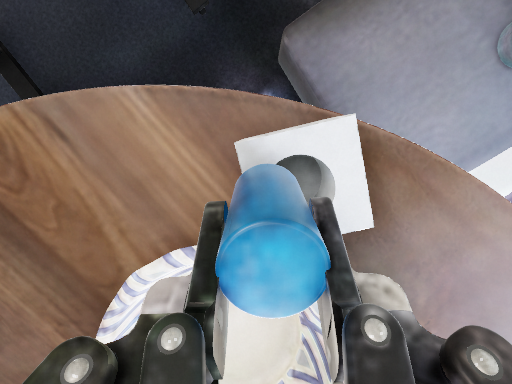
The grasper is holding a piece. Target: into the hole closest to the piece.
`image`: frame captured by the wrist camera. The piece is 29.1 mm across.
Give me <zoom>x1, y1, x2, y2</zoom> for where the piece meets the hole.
<zoom>160, 110, 380, 330</zoom>
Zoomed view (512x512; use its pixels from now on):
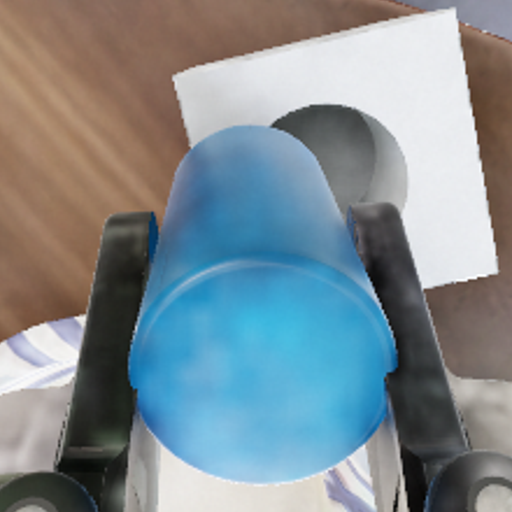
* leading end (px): [248, 197]
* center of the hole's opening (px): [324, 186]
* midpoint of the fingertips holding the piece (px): [254, 256]
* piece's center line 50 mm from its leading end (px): [259, 332]
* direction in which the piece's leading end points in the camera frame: [0.01, -0.31, 0.95]
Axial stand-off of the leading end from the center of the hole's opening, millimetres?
Hard to tell from nearly end-on: probably 2 to 17 mm. A look from the side would help.
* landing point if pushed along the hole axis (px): [248, 192]
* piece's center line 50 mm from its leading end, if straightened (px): [253, 287]
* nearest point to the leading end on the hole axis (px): [328, 191]
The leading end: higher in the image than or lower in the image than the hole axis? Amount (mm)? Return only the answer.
lower, 1.3 mm
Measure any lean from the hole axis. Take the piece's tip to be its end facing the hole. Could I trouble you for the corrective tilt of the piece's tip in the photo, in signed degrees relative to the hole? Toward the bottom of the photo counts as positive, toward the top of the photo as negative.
+7°
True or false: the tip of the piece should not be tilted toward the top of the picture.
True
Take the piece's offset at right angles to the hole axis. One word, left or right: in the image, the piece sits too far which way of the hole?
left
